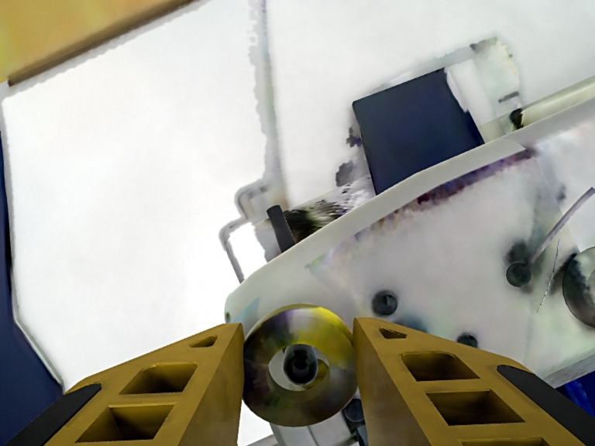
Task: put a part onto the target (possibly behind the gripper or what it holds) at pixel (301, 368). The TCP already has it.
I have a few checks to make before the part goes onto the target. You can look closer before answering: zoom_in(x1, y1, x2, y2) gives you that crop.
zoom_in(210, 256, 400, 446)
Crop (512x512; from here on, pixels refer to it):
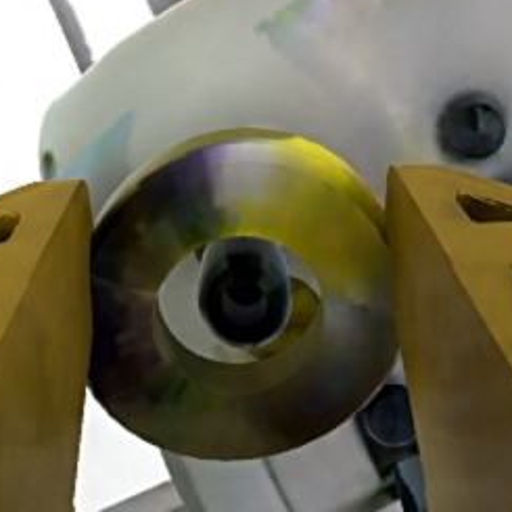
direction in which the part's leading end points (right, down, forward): [-0.01, -0.16, 0.99]
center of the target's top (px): (245, 303)
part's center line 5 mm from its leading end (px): (235, 313)
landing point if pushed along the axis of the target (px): (235, 257)
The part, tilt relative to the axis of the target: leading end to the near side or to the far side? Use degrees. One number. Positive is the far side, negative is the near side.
-11
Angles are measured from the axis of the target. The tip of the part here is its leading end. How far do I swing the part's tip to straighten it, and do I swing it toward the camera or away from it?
11°, away from the camera
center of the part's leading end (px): (235, 285)
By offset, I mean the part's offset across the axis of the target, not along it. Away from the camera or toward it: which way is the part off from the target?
toward
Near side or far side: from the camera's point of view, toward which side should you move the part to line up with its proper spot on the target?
Far side
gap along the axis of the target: 9 mm
